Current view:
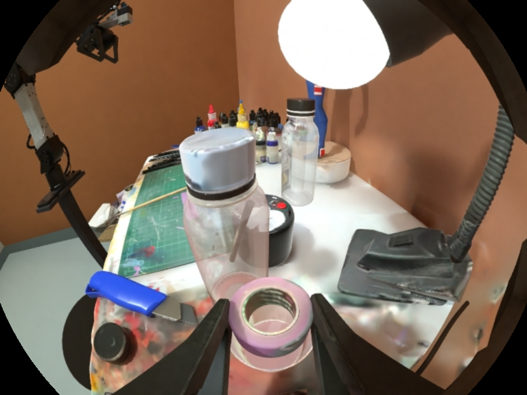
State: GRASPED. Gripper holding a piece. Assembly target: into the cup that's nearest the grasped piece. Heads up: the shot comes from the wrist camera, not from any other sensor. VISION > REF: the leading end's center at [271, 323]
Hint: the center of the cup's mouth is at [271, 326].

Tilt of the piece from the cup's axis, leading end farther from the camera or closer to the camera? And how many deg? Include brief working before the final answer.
If it were straight, the piece would be seen about 19° from end-on
It's seen about 24° from end-on
Its tail end leans 24 - 19 = 5° farther from the camera, so its leading end points closer to the camera
Answer: 5° closer
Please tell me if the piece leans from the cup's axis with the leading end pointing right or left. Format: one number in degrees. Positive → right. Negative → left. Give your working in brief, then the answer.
Leading end at [271, 323]
10 mm back along its center line: [270, 315]
If it were straight, that would be at [270, 317]
The difference has a component of 0.0 px left
At about 1.95 px/mm, that's 0.0 / 1.95 = 0.0 mm
Its tail end leans asin(0.0 / 10) = 0° that way
Answer: 0
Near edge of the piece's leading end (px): [272, 358]
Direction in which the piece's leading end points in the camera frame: [0.05, 0.87, 0.49]
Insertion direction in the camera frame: [0.04, 0.83, 0.56]
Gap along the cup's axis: 5.6 mm
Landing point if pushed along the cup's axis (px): [271, 326]
